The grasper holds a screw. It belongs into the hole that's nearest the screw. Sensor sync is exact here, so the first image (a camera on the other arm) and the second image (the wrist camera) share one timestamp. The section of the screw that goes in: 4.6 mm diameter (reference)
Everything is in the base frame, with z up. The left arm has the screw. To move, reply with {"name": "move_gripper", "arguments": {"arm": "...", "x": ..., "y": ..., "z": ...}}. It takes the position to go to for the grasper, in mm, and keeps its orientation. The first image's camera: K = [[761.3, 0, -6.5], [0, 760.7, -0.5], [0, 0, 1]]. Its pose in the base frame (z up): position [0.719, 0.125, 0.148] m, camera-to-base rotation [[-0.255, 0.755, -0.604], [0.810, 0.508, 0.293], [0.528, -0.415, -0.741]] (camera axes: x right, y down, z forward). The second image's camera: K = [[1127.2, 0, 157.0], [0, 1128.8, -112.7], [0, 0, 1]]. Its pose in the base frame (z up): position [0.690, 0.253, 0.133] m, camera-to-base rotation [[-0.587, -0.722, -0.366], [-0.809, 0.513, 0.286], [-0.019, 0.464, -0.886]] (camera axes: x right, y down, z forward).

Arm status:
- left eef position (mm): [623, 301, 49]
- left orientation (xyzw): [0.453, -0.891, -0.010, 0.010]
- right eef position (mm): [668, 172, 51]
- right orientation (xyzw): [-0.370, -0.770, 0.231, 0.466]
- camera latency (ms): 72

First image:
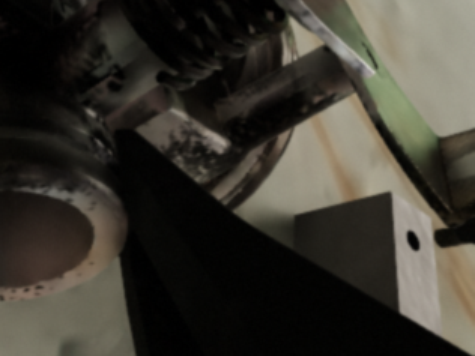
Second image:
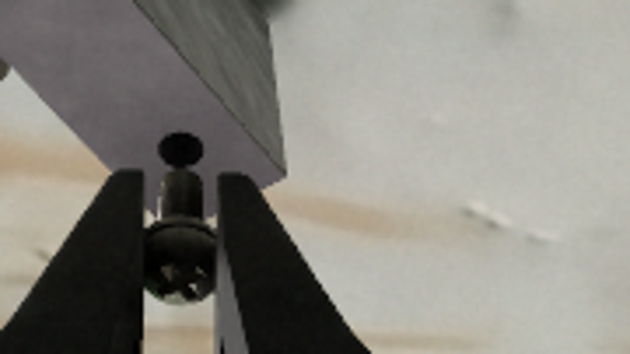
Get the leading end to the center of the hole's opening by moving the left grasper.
{"name": "move_gripper", "arguments": {"arm": "left", "x": 622, "y": 302, "z": 42}}
